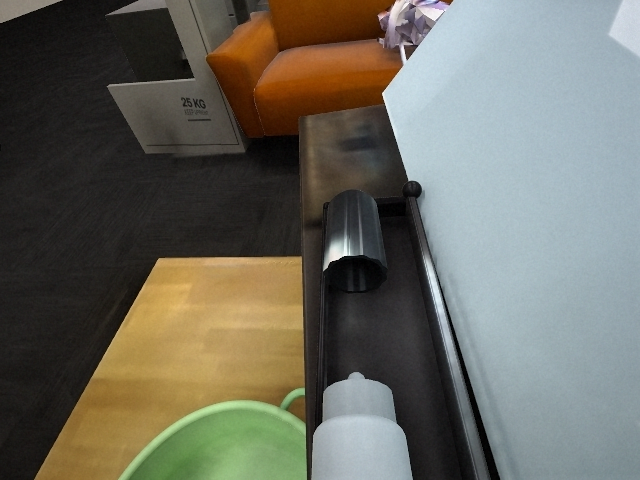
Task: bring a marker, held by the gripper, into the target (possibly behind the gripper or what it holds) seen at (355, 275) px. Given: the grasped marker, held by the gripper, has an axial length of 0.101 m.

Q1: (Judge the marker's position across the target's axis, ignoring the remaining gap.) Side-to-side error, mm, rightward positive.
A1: -1 mm
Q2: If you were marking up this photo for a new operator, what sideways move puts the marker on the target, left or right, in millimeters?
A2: Right, 1 mm
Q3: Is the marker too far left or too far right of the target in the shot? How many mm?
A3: Left, 1 mm
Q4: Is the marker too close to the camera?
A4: Yes.
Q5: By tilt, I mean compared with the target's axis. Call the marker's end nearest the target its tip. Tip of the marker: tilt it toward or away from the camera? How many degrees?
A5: Toward, 7°
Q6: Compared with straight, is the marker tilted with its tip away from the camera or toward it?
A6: It's tilted with its tip away from the camera.
